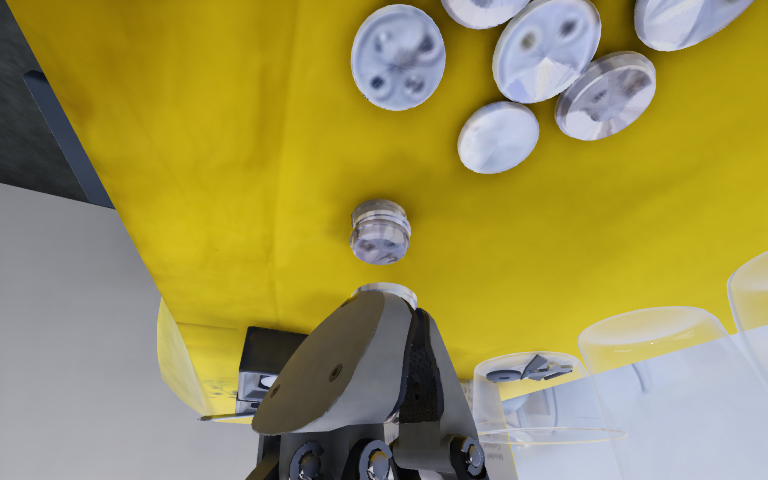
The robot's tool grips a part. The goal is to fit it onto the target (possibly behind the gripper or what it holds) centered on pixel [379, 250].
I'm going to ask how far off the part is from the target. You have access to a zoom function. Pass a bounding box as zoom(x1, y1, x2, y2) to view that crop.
zoom(330, 200, 470, 340)
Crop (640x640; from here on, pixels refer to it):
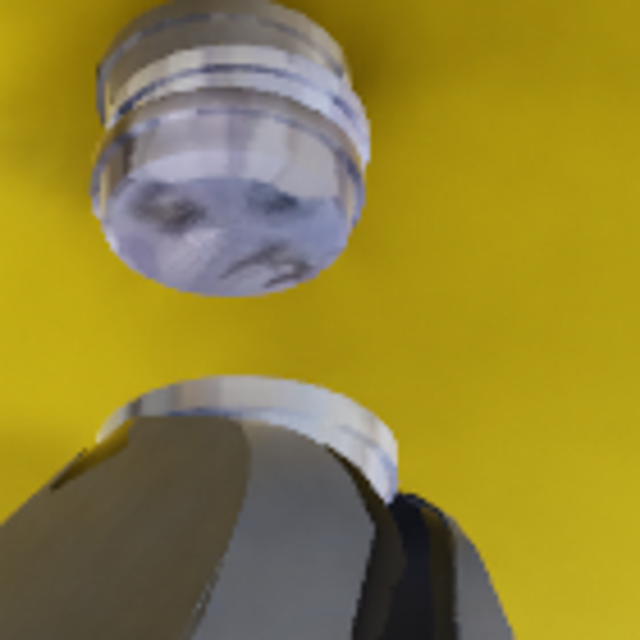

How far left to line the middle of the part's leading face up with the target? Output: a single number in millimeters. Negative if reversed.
2

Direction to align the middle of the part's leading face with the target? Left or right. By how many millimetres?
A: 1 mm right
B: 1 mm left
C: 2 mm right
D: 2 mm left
D

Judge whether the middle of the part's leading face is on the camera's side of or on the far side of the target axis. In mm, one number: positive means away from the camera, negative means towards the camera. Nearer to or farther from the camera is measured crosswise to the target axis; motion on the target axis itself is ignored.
5

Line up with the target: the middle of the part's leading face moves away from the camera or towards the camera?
Towards

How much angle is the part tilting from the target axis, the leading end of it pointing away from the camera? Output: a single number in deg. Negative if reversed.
1

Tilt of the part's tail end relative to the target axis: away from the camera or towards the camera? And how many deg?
Towards, 1 degree
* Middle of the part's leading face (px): (246, 449)
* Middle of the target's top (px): (225, 228)
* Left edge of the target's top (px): (99, 225)
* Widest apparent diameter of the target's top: 251 px
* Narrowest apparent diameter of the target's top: 149 px
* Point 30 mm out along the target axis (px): (215, 534)
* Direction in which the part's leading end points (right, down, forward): [0.03, -0.78, 0.63]
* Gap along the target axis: 20 mm
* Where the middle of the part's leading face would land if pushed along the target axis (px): (250, 260)
